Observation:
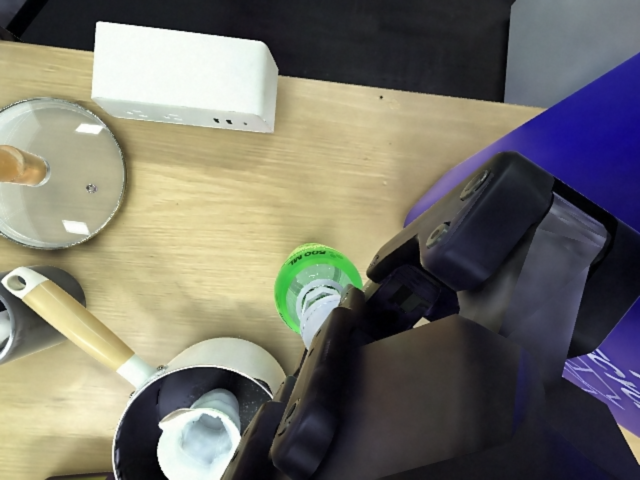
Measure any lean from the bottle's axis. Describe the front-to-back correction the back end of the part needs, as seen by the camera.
Leaning toward the camera
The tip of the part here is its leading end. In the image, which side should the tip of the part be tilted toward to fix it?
Right
